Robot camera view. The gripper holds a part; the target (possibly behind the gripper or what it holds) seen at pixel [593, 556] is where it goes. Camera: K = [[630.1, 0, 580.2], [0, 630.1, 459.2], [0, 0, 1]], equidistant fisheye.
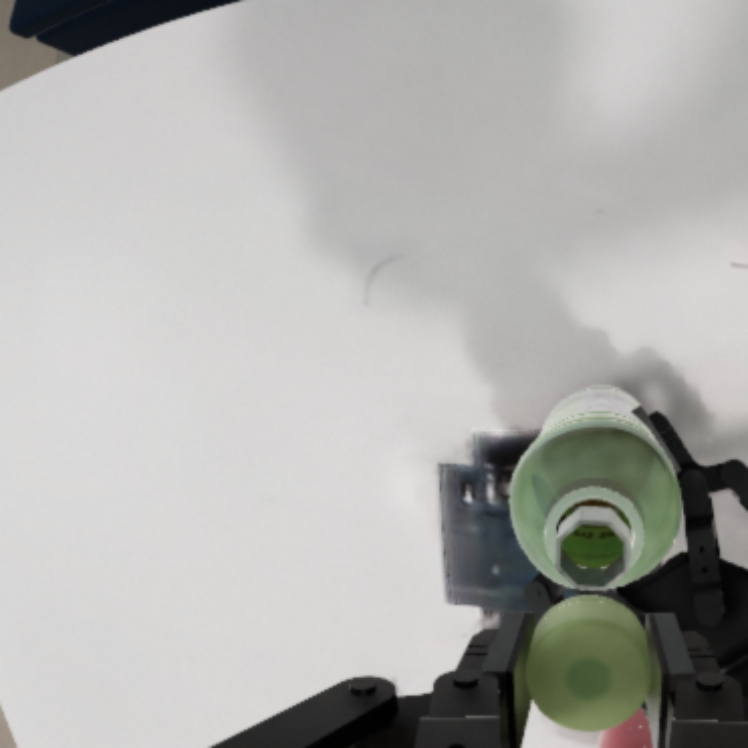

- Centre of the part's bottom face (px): x=589, y=650
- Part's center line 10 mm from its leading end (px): x=589, y=665
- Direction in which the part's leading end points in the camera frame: [0.03, -0.07, 1.00]
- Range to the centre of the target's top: 18.8 cm
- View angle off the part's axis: 21°
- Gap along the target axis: 37 mm
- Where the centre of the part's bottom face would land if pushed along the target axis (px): x=592, y=591
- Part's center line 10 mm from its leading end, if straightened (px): x=588, y=670
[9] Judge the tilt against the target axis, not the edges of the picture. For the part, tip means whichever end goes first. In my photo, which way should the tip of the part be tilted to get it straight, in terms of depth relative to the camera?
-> Toward the camera
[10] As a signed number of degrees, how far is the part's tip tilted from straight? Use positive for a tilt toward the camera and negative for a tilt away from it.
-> -8°
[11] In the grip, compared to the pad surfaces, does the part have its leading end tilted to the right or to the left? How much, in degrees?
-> 0°
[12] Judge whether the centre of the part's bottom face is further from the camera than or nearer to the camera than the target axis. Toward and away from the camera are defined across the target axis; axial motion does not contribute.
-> Further
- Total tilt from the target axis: 8°
